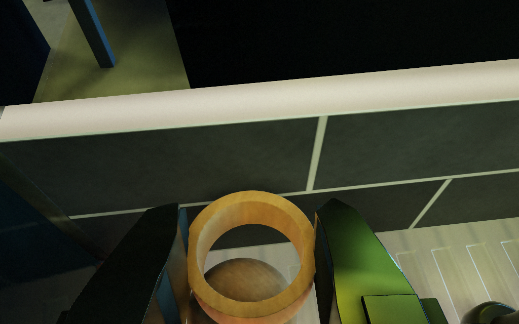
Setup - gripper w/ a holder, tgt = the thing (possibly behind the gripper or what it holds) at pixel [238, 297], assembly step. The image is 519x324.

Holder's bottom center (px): (252, 266)
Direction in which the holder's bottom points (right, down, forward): [0.02, 0.62, 0.78]

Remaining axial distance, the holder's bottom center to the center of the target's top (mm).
Unclear from nearly end-on: probably 5 to 19 mm. A side view would help.
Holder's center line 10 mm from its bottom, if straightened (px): (251, 256)
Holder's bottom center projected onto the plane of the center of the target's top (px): (253, 274)
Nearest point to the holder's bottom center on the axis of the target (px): (236, 291)

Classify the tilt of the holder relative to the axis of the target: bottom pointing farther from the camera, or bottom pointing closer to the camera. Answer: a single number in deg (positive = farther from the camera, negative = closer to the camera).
-4

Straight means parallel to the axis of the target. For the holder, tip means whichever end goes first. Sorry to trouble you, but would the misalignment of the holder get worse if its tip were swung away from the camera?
No

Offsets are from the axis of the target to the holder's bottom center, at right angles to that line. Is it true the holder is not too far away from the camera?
No

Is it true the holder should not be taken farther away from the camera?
Yes
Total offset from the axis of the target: 9 mm
